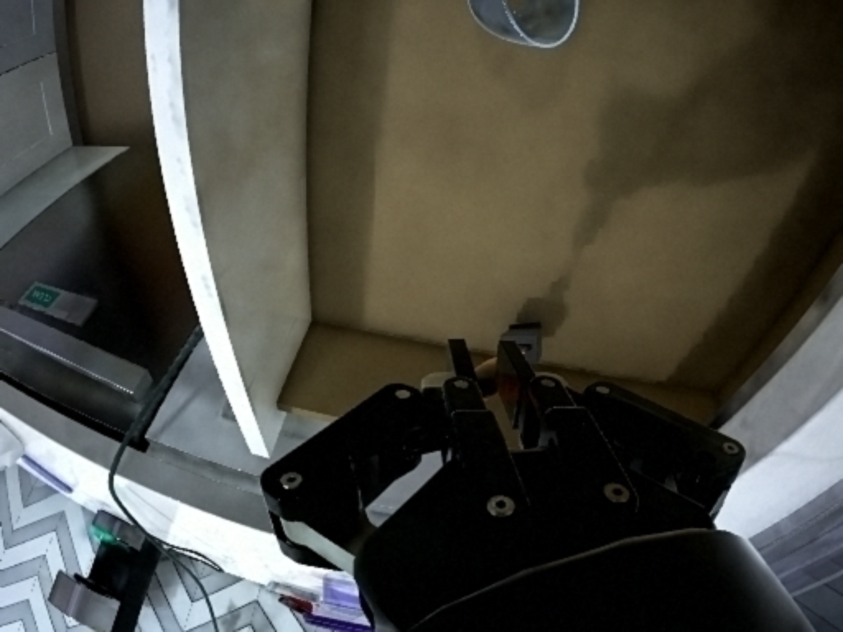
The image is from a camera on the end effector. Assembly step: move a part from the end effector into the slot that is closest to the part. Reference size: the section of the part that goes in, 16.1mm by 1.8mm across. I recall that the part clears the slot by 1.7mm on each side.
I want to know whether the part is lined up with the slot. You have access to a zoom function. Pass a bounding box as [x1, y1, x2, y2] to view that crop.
[430, 260, 600, 430]
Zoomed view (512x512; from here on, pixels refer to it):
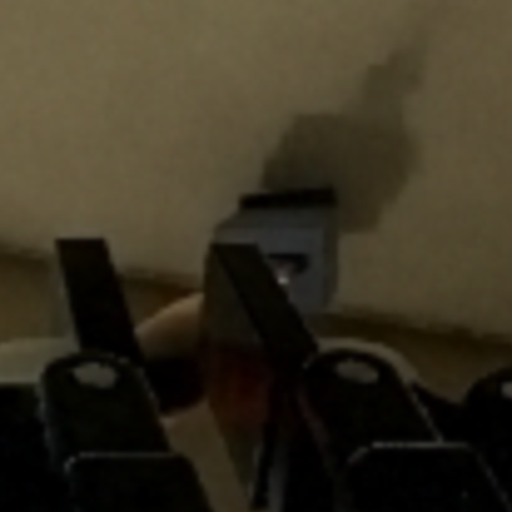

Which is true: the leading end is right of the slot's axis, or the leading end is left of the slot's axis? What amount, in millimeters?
Right, 0.9 mm

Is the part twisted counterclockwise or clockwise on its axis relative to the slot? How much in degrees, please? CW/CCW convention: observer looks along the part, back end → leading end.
0°

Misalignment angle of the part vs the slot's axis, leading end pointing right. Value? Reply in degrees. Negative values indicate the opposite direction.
+1

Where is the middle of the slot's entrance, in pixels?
[270, 264]

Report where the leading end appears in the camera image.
[268, 266]

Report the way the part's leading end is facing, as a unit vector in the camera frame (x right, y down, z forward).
[0.36, -0.06, 0.93]

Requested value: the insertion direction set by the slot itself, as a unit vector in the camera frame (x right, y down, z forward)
[0.35, -0.06, 0.94]

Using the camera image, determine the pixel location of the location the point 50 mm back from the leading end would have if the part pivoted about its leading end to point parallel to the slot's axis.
[240, 299]

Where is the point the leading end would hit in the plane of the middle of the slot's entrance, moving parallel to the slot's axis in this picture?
[273, 259]
